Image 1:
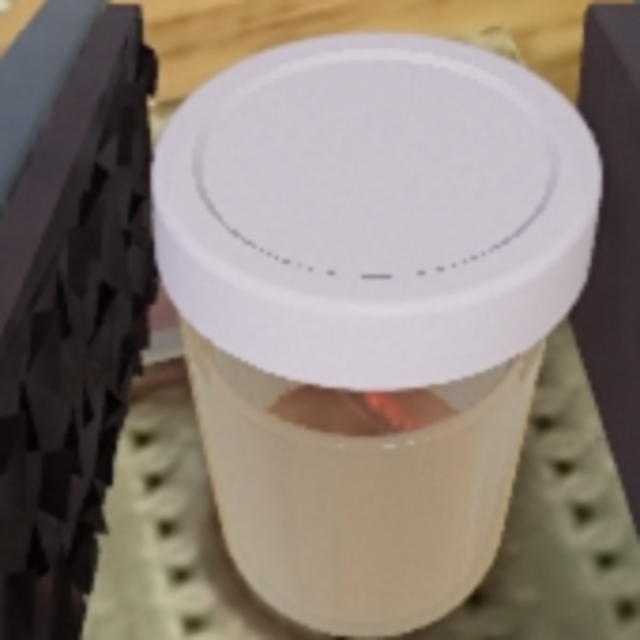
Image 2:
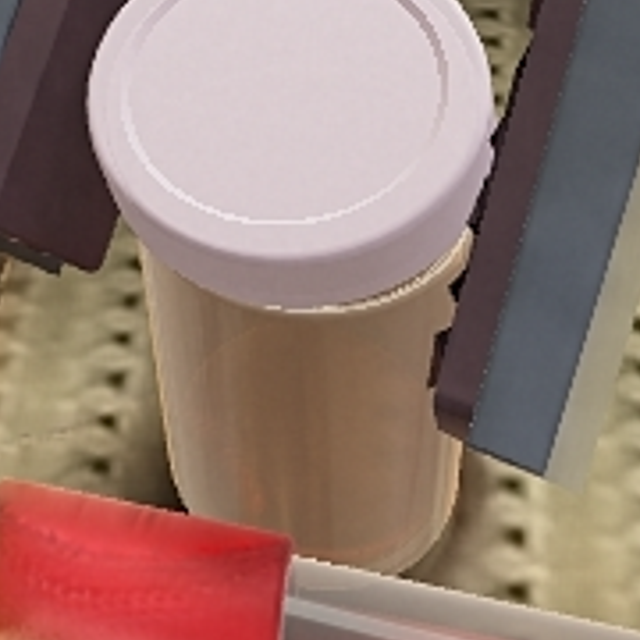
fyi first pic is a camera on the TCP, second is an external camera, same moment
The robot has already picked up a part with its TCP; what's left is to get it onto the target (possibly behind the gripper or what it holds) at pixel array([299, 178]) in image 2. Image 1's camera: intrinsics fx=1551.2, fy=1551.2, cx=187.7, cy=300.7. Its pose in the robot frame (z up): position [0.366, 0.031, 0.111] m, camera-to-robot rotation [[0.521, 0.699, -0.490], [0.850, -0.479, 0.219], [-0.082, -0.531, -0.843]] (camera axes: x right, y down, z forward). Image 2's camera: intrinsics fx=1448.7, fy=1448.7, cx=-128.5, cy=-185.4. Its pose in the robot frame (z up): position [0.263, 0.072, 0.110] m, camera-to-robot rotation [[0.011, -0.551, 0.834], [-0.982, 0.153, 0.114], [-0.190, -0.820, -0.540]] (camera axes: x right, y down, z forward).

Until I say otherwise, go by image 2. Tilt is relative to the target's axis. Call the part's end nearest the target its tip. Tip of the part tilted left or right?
Right

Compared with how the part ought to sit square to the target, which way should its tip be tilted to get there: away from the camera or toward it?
Toward it

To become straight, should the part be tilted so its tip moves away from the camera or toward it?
It should be tilted so its tip moves toward the camera.
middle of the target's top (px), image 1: (363, 281)
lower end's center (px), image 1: (370, 235)
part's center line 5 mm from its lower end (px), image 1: (372, 163)
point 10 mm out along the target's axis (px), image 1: (365, 176)
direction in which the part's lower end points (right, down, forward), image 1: [0.06, 0.72, 0.69]
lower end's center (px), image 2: (291, 129)
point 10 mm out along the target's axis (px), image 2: (294, 64)
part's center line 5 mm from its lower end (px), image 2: (280, 86)
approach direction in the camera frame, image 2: [0.19, 0.82, 0.54]
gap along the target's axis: 4.4 mm
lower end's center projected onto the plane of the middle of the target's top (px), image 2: (294, 178)
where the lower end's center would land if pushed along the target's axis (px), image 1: (369, 279)
